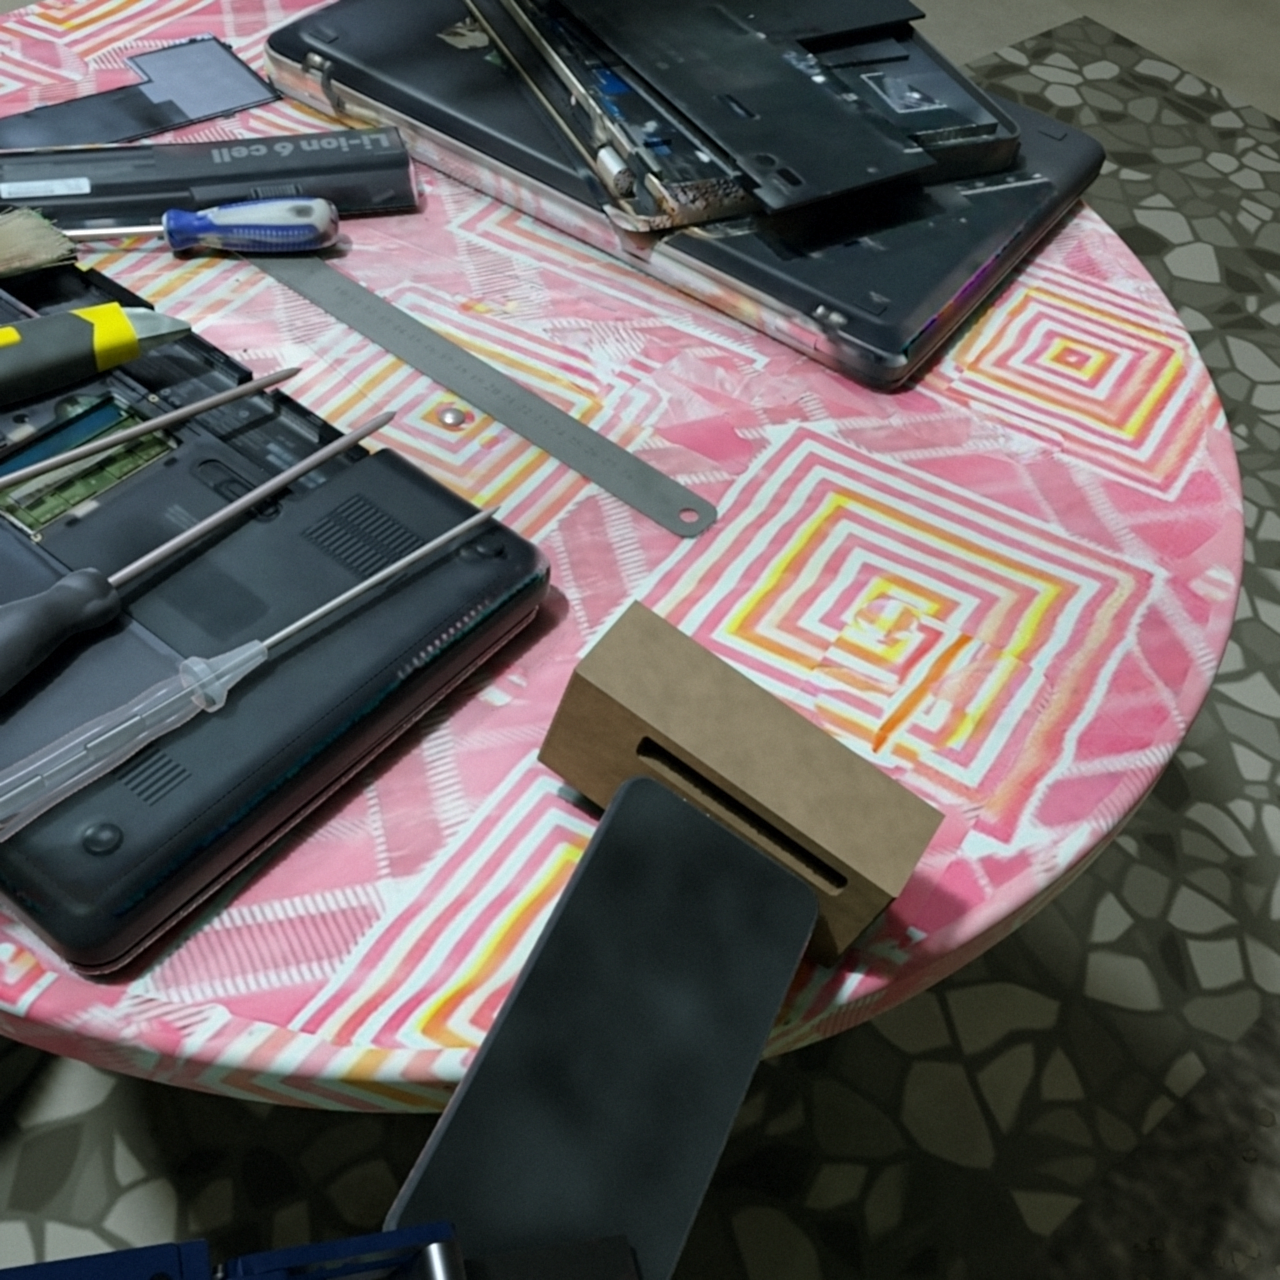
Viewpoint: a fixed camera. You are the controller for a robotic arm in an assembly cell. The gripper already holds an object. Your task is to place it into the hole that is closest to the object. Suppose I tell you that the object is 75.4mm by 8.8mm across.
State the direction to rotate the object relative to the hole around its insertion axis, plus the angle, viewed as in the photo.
counterclockwise, 11°
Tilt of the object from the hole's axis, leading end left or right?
Left
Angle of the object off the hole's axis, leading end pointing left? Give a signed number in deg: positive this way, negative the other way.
+9
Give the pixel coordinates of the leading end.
[727, 833]
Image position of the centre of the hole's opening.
[739, 816]
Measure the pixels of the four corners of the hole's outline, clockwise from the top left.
[644, 733], [851, 880], [835, 898], [633, 754]
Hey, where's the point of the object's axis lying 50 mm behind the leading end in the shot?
[666, 962]
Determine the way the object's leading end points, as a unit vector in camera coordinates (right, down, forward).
[0.40, -0.68, 0.61]
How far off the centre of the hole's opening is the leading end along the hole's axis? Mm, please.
8.3 mm
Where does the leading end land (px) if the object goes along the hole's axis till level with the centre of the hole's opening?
[739, 816]
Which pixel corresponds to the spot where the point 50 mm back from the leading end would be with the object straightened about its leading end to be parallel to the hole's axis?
[644, 948]
